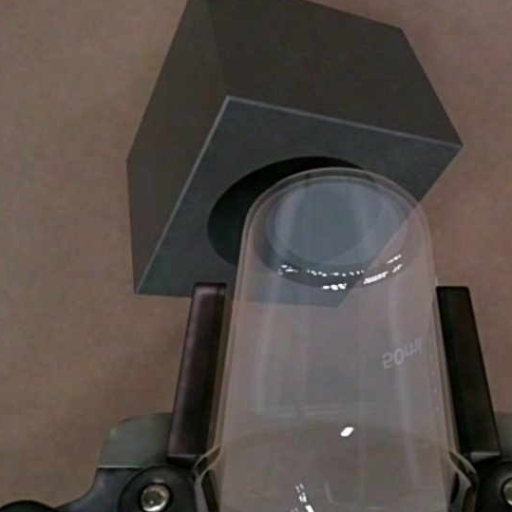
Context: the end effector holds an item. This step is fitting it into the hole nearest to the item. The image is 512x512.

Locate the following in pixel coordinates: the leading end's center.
(336, 225)

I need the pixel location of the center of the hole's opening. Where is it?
(296, 219)

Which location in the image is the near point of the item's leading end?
(322, 163)

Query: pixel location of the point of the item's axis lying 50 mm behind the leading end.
(334, 427)

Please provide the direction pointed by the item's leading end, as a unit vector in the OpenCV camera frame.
[0.02, -0.70, 0.72]

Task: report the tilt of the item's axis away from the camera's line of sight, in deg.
49°

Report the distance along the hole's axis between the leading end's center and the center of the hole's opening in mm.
18 mm

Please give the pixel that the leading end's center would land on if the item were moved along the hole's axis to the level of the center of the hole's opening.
(319, 171)

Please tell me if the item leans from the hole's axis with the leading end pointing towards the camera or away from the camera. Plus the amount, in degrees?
away, 5°

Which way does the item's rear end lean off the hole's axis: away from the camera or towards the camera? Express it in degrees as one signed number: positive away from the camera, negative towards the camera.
-5

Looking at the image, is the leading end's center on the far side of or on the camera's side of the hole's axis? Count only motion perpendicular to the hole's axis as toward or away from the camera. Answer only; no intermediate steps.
camera's side

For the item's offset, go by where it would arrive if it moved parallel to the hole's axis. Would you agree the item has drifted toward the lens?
Yes

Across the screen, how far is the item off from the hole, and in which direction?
9 mm to the right

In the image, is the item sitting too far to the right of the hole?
Yes

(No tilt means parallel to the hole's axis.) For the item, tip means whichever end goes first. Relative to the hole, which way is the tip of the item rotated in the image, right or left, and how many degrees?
Right, 14 degrees

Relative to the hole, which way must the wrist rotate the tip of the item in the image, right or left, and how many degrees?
Left, 14 degrees

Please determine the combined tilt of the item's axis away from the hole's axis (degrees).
15°

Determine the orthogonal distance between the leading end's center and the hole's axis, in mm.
19 mm
